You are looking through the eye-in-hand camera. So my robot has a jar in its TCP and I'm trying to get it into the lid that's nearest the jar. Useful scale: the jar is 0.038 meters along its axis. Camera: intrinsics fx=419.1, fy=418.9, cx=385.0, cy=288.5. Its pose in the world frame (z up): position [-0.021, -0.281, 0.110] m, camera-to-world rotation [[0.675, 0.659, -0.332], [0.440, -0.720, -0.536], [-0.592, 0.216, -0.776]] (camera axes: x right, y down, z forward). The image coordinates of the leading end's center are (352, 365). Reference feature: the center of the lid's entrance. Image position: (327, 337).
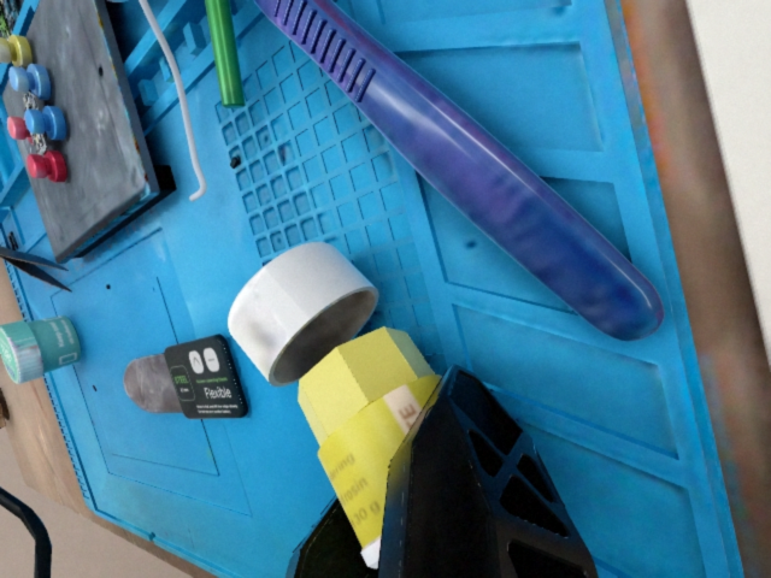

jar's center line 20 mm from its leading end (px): (396, 439)
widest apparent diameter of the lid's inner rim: 131 px
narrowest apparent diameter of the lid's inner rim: 40 px
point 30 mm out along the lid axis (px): (411, 431)
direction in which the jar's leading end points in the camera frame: [-0.51, -0.74, 0.44]
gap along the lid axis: 9.6 mm
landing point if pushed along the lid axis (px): (327, 337)
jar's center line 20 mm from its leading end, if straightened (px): (410, 429)
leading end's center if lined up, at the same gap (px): (352, 365)
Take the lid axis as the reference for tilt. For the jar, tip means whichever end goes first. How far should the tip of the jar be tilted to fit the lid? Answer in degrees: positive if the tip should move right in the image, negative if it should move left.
-10.7°
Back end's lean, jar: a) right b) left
b
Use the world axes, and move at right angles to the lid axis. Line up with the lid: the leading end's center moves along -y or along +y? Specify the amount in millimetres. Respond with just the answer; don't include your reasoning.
+y, 0.1 mm
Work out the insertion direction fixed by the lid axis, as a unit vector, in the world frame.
[-1.00, 0.03, 0.02]
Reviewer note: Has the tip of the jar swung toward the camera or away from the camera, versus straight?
The tip has swung 7.1° away from the camera.
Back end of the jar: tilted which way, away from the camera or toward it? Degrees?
Toward the camera, 7.1°
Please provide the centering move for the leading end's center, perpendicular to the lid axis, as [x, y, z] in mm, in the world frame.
[0.0, 0.1, 0.0]
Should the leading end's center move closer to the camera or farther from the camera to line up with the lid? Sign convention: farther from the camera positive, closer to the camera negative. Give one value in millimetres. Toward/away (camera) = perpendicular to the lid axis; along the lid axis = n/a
-0.1
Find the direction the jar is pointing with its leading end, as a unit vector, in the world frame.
[-0.98, 0.07, -0.20]
